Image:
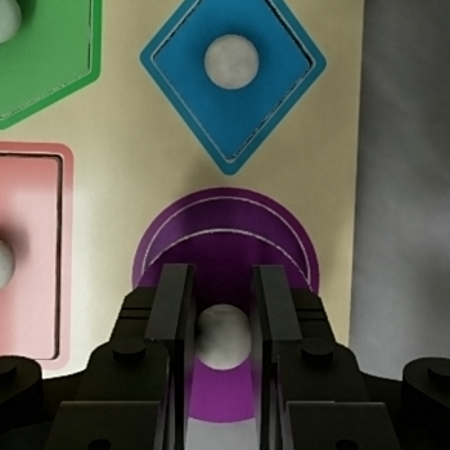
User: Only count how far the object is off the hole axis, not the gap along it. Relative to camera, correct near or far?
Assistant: Near
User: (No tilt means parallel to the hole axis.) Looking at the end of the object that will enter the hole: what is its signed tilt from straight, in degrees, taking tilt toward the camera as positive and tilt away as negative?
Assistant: -5°
